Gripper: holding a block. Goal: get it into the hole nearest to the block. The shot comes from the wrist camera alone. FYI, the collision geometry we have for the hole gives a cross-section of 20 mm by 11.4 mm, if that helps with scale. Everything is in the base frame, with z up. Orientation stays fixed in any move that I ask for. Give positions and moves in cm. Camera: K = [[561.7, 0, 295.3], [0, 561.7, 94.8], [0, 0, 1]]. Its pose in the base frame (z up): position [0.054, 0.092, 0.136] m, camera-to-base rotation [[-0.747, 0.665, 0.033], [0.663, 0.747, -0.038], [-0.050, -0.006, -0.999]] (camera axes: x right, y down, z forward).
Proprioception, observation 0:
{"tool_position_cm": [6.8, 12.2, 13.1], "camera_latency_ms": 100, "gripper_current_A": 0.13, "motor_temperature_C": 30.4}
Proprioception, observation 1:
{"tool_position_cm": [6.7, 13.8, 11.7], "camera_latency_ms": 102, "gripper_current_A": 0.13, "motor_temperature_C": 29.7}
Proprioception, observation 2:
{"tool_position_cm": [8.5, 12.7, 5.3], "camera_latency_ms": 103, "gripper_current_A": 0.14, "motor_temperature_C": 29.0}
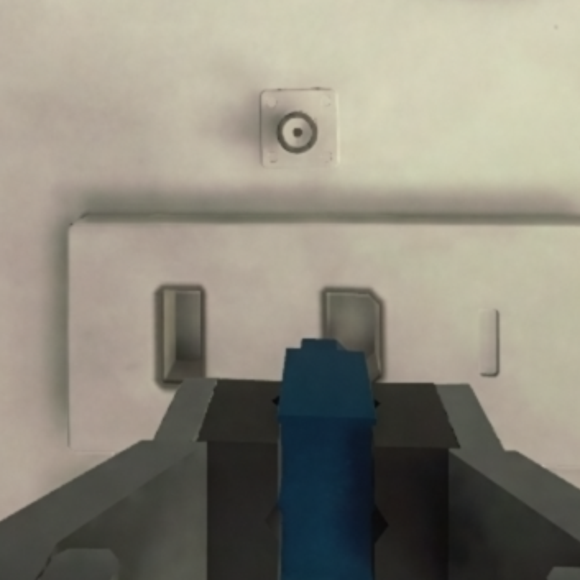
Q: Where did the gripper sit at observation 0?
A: [6.8, 12.2, 13.1]
